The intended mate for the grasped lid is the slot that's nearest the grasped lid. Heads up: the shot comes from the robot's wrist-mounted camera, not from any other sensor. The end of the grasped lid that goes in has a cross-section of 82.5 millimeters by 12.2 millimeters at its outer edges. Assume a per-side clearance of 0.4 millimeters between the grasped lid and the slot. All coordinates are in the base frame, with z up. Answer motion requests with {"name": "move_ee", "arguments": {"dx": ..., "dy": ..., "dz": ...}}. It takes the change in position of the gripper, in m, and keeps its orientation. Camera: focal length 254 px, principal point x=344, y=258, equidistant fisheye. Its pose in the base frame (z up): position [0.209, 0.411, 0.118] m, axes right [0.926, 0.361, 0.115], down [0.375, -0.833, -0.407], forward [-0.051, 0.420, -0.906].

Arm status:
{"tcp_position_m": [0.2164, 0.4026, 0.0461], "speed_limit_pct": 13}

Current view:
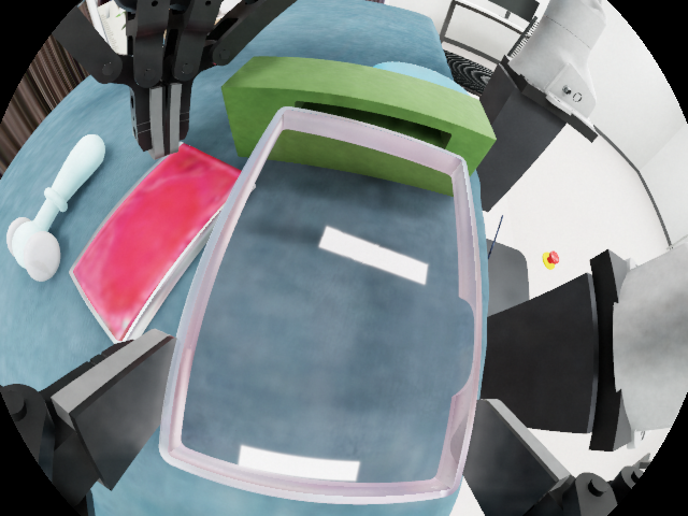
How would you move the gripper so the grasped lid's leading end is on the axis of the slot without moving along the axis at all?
{"name": "move_ee", "arguments": {"dx": -0.0002, "dy": -0.0001, "dz": -0.0100}}

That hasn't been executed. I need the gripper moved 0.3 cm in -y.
{"name": "move_ee", "arguments": {"dx": 0.0000, "dy": -0.0030, "dz": 0.0000}}
